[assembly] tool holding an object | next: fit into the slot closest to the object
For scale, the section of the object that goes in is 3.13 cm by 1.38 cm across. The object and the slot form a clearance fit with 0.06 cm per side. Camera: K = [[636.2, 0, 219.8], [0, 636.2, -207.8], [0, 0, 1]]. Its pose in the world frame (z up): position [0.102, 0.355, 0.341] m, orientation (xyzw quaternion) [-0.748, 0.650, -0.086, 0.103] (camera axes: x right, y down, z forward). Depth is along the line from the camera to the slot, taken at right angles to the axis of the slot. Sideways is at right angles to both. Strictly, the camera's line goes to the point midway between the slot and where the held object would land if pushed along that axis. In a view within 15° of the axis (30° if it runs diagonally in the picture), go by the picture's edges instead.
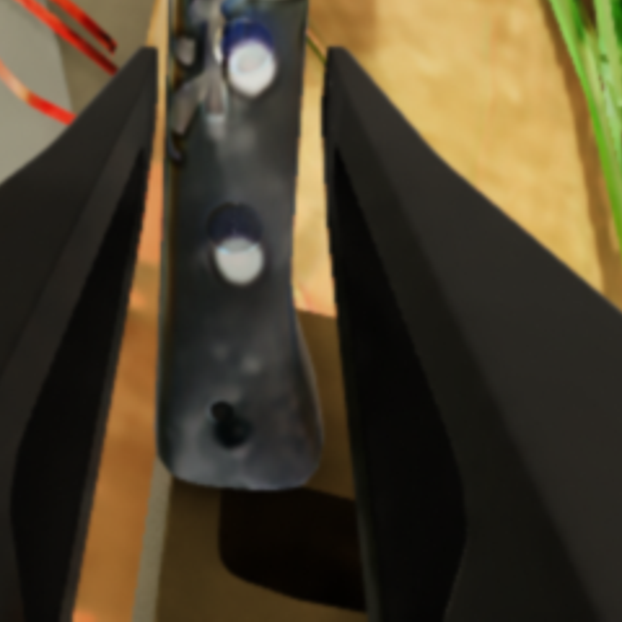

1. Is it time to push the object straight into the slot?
Not yet. Swing the object's rear end 4° to the right, pivoting on its leading end. Move the object 17.6 mm to the right and 2.2 mm nearer to the camera. Then slide it straight in.

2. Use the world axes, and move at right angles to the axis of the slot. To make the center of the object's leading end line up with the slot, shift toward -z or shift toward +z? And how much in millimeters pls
+z, 6.3 mm

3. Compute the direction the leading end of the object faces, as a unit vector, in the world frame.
[-0.92, 0.01, -0.38]

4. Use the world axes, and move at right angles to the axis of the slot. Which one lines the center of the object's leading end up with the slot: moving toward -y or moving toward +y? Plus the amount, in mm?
-y, 16.1 mm

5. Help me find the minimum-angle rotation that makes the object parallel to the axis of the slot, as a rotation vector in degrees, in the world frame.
[1, -1, -3]
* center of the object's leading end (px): (223, 462)
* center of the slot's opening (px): (313, 542)
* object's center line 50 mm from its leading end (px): (263, 214)
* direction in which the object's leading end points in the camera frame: [-0.14, 0.98, 0.13]
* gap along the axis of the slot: 1.4 mm
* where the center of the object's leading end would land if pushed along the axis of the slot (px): (222, 468)
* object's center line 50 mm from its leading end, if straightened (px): (281, 221)
